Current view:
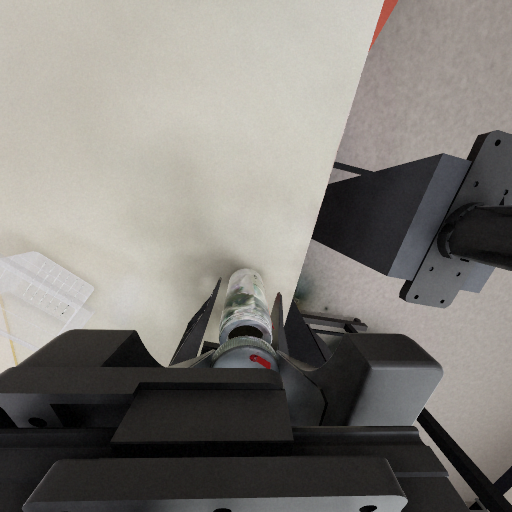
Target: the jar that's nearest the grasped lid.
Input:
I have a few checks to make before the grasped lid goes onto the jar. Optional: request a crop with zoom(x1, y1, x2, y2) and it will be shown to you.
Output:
zoom(190, 300, 300, 410)
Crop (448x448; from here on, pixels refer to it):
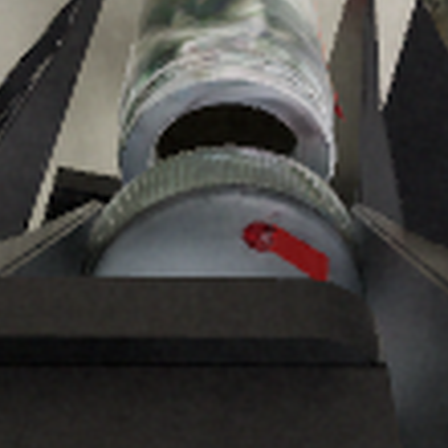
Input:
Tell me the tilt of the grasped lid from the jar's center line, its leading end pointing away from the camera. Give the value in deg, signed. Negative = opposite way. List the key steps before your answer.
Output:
If it were straight, the grasped lid would be seen about 50° from end-on
It's seen about 43° from end-on
Its back end leans 50 - 43 = 7° towards the camera, so its leading end points away from the camera
So: 7
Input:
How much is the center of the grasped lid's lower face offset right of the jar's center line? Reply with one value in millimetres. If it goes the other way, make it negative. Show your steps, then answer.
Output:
Leading end at (223, 266), jar at (226, 169)
Gap along the axis ≈ 15.0 mm
Pushed straight on, it lands at (223, 202)
Its miss has a component of 2.8 px left
Scale that way ≈ 4.74 px/mm
Offset = 2.8 / 4.74 = 0.6 mm
So: -0.6
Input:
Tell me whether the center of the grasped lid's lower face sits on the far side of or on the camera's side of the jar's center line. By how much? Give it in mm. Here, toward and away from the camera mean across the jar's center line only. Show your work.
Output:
Leading end at (223, 266), jar at (226, 169)
Gap along the axis ≈ 15.0 mm
Pushed straight on, it lands at (223, 202)
Its miss has a component of 33.7 px away from the camera
Scale that way ≈ 3.81 px/mm
Offset = 33.7 / 3.81 = 8.8 mm
So: Far side, 8.8 mm
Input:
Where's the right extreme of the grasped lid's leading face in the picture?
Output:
(358, 260)
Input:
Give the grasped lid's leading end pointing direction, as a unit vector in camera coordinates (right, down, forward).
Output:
[-0.08, -0.17, 0.98]
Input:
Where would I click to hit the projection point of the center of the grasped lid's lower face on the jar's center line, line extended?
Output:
(226, 230)
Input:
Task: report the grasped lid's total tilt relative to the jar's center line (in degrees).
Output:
7 degrees
